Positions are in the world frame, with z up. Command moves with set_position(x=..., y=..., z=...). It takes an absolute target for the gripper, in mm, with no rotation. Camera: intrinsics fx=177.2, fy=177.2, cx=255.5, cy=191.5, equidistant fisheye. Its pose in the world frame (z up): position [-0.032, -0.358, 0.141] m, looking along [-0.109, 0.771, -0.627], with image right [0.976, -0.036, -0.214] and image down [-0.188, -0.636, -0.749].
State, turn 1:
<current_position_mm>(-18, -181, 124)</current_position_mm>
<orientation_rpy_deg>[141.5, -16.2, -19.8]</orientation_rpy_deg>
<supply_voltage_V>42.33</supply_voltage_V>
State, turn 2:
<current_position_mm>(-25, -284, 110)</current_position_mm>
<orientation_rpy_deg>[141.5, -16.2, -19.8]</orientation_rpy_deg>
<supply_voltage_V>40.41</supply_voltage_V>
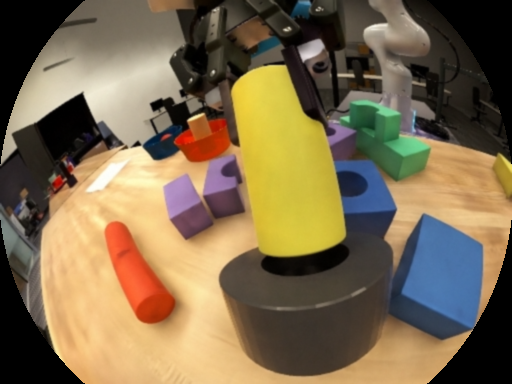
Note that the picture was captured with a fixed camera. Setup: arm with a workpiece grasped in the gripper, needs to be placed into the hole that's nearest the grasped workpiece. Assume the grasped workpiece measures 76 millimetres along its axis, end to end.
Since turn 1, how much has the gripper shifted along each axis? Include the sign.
(-7, -103, -14)
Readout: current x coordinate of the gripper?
-25 mm
